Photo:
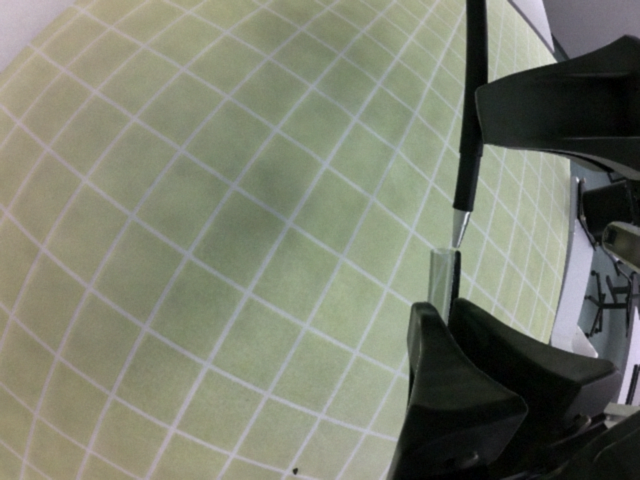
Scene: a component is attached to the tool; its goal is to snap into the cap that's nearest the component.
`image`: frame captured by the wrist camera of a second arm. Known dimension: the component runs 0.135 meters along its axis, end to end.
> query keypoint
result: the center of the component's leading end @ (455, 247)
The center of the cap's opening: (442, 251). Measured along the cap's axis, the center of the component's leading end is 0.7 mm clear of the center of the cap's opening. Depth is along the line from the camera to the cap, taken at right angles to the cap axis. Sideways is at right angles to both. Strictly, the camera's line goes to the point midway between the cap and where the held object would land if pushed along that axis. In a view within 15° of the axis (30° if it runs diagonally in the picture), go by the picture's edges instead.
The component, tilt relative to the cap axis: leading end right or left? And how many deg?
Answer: 8 deg left

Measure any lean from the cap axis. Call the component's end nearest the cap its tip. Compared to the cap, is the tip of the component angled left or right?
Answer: Left.

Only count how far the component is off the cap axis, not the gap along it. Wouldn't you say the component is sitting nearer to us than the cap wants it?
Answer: No

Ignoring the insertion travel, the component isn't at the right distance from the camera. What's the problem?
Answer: It's too far from the camera.

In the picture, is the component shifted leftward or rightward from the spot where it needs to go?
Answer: It's shifted rightward.

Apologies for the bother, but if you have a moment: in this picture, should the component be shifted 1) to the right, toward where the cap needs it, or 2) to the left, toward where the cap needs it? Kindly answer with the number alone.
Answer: 2

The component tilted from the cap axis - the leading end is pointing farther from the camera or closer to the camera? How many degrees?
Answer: 2 deg farther

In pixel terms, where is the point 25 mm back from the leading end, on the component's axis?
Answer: (466, 184)

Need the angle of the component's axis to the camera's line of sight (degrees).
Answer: 75

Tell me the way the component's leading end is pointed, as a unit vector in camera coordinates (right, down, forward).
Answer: [-0.08, 0.95, 0.30]

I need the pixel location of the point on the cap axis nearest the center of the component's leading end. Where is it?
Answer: (442, 249)

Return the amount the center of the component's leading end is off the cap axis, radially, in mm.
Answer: 7.1
